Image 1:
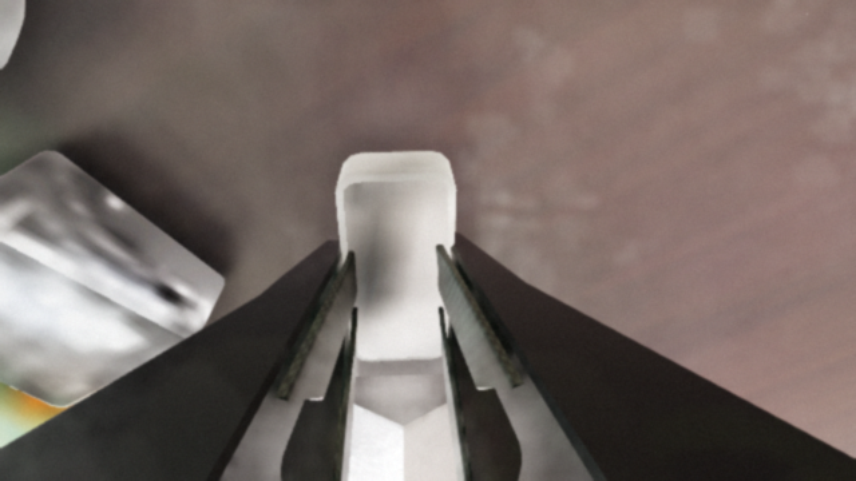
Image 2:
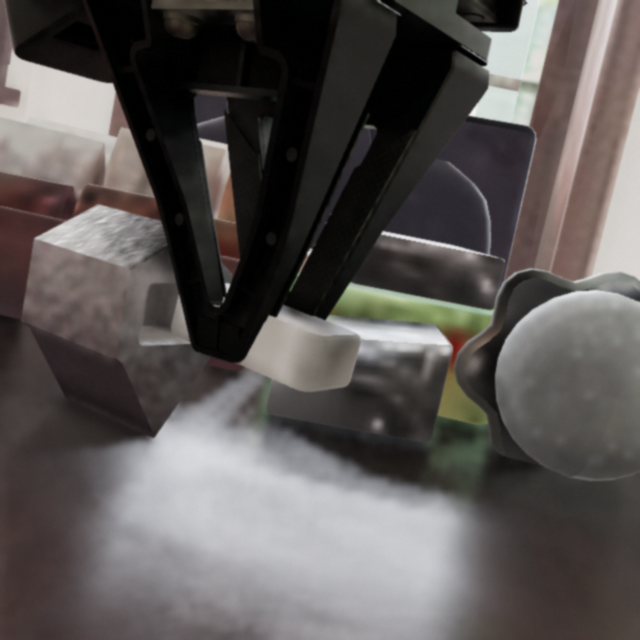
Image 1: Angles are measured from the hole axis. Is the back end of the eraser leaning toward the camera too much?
No
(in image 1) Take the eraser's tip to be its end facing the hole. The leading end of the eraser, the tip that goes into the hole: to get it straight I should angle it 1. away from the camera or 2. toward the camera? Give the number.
1
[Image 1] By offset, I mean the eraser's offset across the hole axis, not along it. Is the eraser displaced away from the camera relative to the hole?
No
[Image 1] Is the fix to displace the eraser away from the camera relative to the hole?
Yes
